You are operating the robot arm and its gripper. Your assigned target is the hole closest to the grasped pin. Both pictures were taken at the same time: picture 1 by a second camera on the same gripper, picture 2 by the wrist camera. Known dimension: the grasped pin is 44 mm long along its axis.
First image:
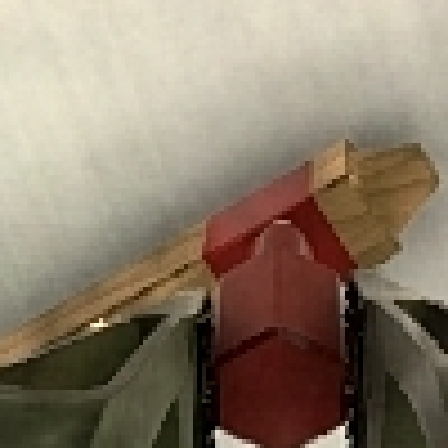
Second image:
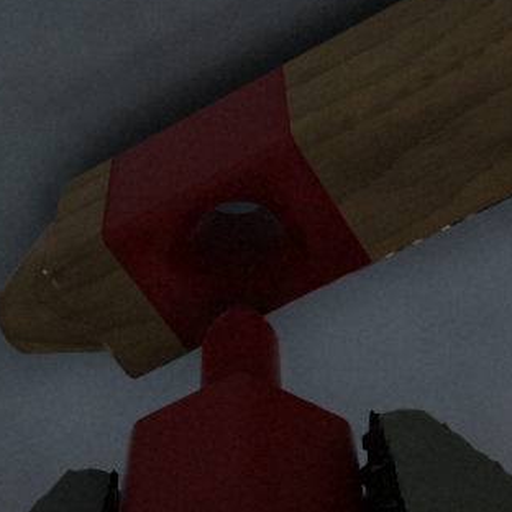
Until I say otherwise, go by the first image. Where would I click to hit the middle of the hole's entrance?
[283, 267]

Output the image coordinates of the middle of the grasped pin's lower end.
[281, 227]

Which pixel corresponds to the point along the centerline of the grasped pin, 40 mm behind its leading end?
[279, 378]

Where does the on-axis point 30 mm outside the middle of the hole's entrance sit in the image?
[277, 363]

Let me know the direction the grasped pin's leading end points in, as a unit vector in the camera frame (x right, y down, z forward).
[-0.02, -0.32, 0.95]

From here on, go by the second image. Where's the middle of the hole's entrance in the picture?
[239, 253]

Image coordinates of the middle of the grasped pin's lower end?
[240, 316]

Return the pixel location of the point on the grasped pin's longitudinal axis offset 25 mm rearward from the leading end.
[241, 493]

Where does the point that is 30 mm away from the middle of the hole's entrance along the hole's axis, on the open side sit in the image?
[248, 490]

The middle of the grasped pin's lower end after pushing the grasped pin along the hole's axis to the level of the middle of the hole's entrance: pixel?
[240, 313]

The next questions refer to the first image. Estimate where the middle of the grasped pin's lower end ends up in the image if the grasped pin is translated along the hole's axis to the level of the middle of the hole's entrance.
[281, 226]

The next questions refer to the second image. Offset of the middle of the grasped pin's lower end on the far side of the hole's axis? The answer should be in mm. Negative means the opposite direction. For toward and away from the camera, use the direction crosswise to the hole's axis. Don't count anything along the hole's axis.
6.8

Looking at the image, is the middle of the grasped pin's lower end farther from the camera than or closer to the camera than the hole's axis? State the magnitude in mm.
farther, 6.8 mm

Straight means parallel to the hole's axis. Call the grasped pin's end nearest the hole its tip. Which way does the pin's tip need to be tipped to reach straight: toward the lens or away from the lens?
Toward the lens, by 4.5°.

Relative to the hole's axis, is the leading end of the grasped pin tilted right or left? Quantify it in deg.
right, 0.9°

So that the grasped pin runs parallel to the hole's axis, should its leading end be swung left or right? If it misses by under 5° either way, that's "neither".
neither

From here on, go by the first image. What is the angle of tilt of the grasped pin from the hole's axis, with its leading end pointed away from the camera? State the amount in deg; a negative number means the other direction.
-4.4

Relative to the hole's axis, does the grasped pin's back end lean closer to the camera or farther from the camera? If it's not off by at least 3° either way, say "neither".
farther
